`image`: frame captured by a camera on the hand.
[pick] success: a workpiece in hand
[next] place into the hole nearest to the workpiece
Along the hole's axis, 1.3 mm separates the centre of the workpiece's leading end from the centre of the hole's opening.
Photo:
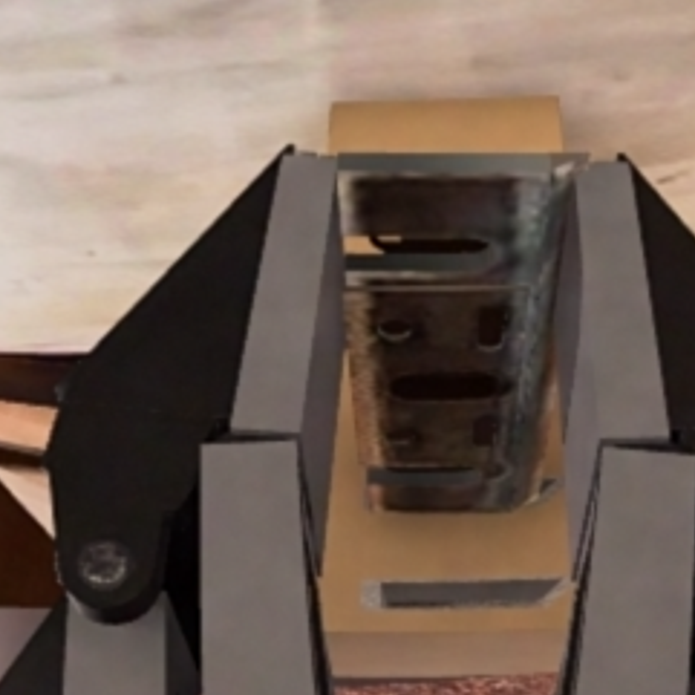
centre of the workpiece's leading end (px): (454, 507)
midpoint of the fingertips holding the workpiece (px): (453, 251)
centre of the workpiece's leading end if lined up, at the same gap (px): (469, 491)
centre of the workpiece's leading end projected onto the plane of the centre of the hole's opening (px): (454, 510)
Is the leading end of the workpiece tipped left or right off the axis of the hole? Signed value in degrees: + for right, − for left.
-3
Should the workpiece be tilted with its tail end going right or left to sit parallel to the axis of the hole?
left
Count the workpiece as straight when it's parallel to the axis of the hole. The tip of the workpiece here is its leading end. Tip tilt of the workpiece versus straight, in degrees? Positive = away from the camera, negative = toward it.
-3°
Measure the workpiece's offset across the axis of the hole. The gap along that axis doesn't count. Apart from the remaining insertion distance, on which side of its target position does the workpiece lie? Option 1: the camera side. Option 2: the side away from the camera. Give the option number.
1
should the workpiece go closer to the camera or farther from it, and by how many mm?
farther from the camera, 3 mm
